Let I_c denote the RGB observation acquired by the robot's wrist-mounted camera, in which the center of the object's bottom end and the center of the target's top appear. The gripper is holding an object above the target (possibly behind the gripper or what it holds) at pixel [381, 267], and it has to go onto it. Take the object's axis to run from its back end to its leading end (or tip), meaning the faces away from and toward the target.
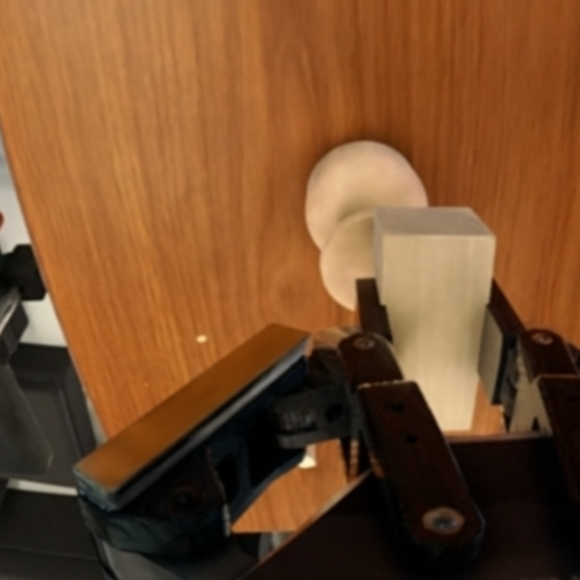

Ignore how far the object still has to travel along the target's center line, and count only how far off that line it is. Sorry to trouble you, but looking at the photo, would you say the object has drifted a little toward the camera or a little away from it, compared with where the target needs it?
away
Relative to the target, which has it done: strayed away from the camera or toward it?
away
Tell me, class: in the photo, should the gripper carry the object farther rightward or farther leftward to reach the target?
It should carry it farther leftward.
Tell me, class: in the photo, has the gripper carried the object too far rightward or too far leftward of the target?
It has carried it too far rightward.
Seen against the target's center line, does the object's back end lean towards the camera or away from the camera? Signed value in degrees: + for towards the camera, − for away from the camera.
12.6
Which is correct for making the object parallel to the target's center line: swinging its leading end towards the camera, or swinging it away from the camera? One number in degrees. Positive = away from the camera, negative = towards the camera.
-12.6
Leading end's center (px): (417,299)
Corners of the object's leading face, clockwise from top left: (374,205), (470,206), (452,379), (367,381)
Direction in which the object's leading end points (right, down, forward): [0.05, -0.32, 0.95]
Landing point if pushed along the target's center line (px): (408,271)
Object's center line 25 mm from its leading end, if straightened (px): (433,351)
